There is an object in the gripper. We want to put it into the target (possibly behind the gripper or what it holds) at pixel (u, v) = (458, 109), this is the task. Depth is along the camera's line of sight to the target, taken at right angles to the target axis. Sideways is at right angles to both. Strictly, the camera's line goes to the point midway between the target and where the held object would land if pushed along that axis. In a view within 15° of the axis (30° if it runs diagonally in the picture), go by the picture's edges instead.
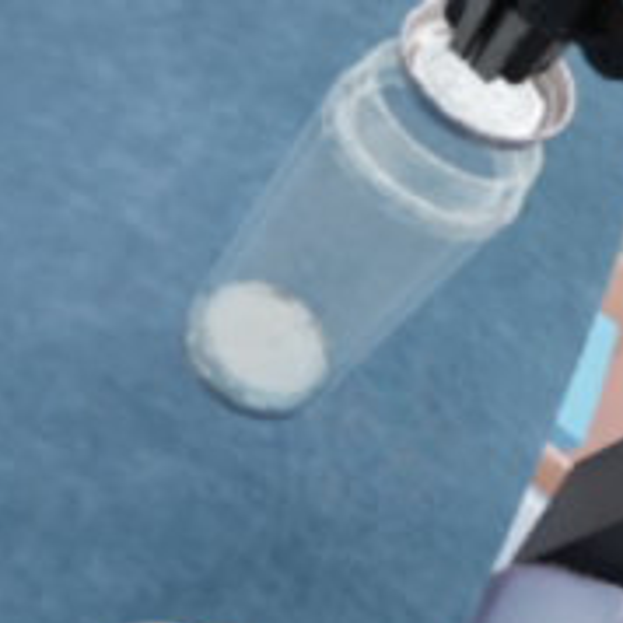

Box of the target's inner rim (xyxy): [377, 43, 534, 179]
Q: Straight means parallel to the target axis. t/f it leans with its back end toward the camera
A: true
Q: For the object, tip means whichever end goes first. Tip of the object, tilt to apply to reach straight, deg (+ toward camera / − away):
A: 15°
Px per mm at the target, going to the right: 3.5
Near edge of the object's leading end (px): (441, 129)
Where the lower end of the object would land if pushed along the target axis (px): (460, 104)
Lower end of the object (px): (474, 89)
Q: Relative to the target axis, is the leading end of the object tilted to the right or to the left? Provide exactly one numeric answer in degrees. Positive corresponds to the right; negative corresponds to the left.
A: 4
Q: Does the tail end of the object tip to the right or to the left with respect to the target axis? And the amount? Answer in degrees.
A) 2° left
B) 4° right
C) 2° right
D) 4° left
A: D
